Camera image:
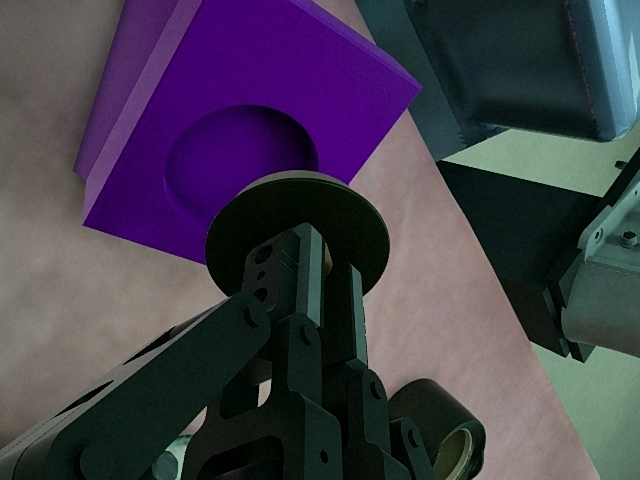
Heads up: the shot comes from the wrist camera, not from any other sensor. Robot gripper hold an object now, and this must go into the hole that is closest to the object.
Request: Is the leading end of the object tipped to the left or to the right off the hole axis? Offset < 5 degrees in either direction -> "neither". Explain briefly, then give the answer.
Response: Leading end at (296, 230)
10 mm back along its center line: (298, 249)
If it were straight, that would be at (304, 248)
The difference has a component of 6.2 px to the left
At about 3.03 px/mm, that's 6.2 / 3.03 = 2.0 mm
Its rear end leans asin(2.0 / 10) = 12° that way, so its leading end points to the right
Final answer: right

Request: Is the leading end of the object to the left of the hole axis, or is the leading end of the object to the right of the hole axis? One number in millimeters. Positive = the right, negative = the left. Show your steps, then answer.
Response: Leading end at (296, 230), hole at (244, 177)
Gap along the axis ≈ 38.6 mm
Pushed straight in, it lands at (273, 172)
Its miss has a component of 29.4 px to the right
Scale that way ≈ 2.54 px/mm
Offset = 29.4 / 2.54 = 11.6 mm
Final answer: 11.6
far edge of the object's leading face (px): (313, 281)
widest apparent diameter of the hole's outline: 156 px
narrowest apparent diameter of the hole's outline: 132 px
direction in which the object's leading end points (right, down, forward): [-0.07, -0.64, 0.77]
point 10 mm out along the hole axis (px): (248, 191)
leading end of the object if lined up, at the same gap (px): (263, 237)
